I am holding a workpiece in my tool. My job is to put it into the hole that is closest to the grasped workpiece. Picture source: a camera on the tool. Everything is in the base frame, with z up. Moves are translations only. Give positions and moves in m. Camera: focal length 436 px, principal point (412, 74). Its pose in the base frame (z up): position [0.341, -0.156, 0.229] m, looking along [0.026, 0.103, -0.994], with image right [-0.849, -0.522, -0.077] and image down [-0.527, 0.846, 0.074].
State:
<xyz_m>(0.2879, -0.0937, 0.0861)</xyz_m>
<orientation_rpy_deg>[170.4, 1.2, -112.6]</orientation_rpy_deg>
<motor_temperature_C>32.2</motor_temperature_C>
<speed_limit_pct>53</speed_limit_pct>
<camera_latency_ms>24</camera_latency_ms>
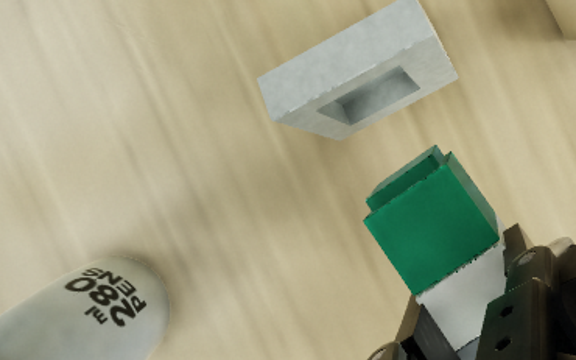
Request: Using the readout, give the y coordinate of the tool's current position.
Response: -0.0937
